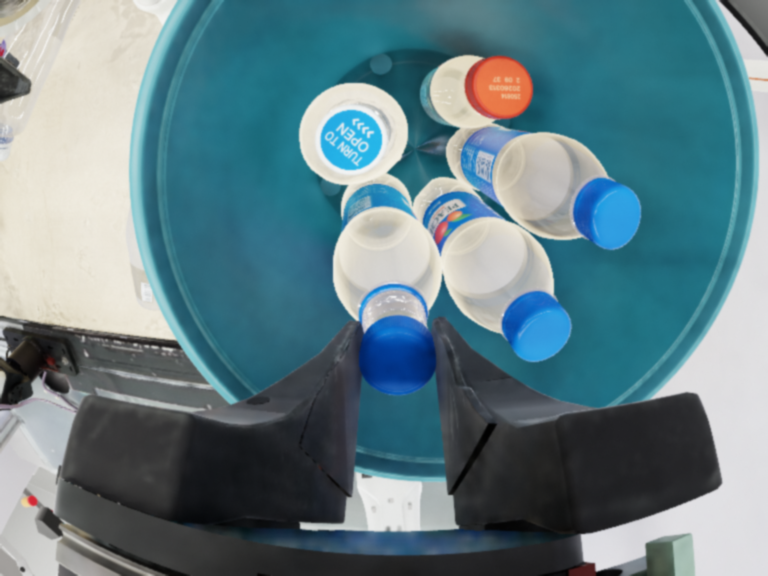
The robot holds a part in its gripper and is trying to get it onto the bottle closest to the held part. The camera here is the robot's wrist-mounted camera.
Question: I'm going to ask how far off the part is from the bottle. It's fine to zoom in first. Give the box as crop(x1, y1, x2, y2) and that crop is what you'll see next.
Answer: crop(330, 290, 450, 410)
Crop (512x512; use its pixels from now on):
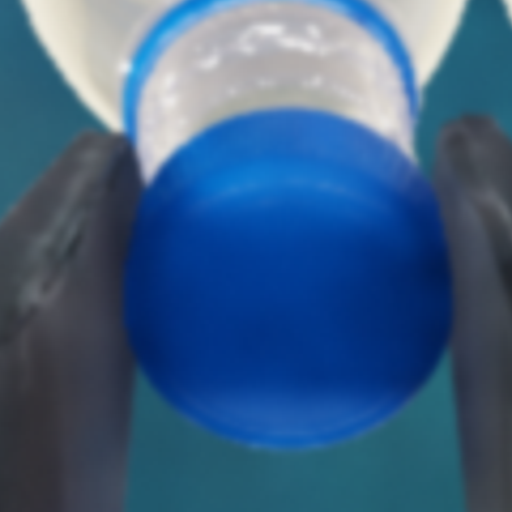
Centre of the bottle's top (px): (282, 184)
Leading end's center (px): (288, 254)
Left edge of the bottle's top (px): (153, 203)
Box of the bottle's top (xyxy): [152, 72, 408, 286]
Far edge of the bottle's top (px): (297, 284)
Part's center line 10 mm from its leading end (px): (288, 304)
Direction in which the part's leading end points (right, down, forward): [0.03, -0.29, 0.96]
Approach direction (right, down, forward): [-0.06, -0.46, 0.89]
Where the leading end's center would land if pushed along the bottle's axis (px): (284, 228)
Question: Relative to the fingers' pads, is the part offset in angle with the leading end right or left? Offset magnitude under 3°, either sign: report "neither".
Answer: neither
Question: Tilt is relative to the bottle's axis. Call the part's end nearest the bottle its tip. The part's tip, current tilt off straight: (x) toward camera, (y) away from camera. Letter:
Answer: y
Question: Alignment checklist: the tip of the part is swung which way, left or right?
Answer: right
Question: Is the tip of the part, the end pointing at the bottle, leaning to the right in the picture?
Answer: Yes
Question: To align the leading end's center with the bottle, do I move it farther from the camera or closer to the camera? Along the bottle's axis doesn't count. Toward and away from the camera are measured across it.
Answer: Closer
